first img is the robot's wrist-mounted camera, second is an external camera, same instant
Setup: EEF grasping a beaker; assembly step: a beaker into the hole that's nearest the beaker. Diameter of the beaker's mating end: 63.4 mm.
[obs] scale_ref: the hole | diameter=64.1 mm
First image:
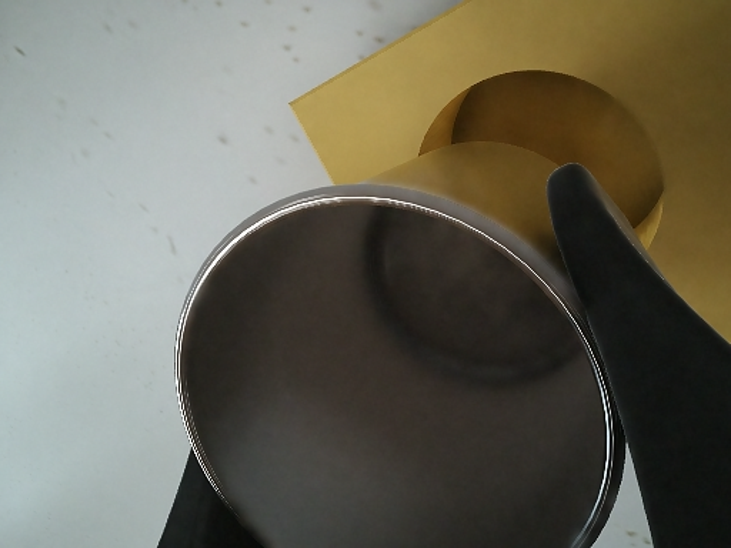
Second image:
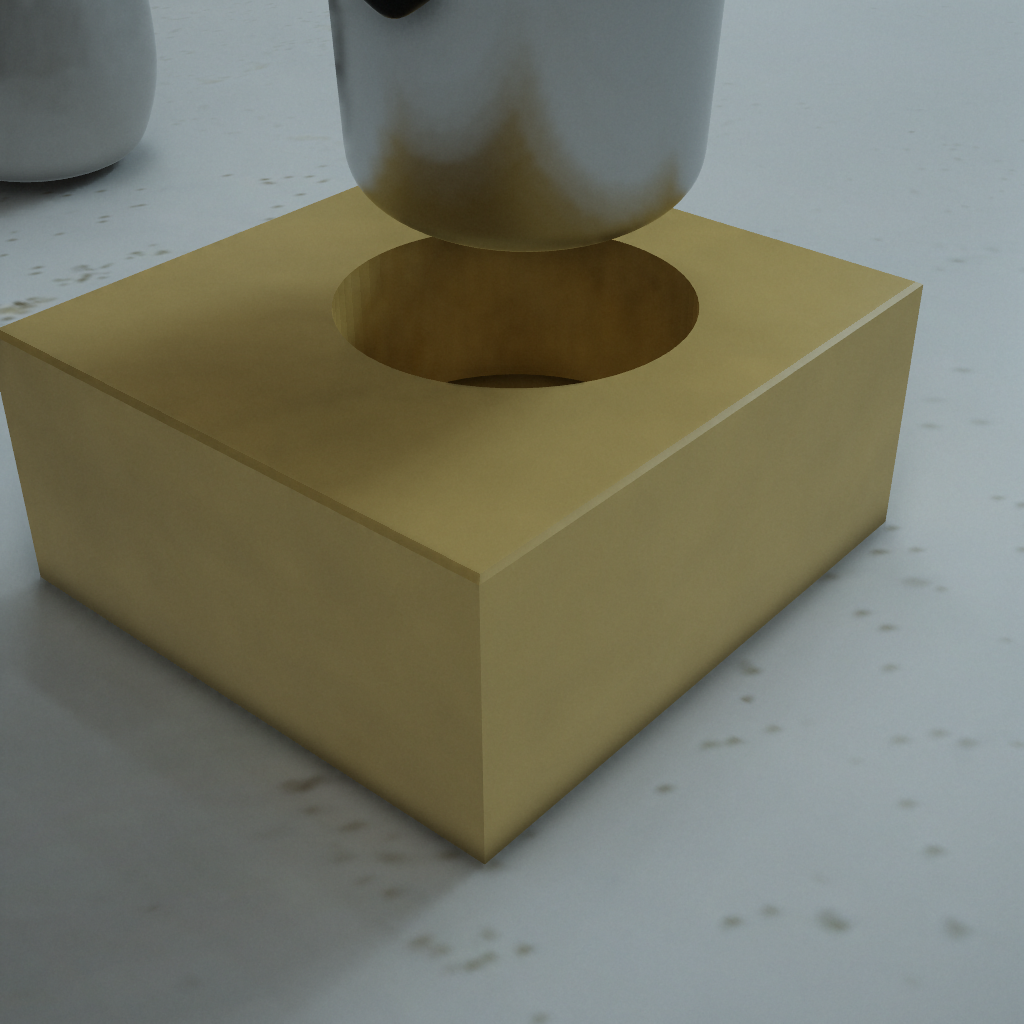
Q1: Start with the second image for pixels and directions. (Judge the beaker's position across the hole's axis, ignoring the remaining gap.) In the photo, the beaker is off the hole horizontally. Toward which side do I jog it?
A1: The left side
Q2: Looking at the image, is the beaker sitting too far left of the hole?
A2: No
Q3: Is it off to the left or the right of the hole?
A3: right
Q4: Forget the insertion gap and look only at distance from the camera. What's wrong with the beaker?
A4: Too far from the camera.
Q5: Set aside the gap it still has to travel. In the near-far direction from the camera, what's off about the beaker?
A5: It's too far from the camera.
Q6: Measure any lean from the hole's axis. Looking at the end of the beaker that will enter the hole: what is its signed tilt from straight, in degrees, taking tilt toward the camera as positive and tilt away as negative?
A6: -11°
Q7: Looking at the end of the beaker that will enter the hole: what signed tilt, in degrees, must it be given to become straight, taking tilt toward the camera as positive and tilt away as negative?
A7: 11°
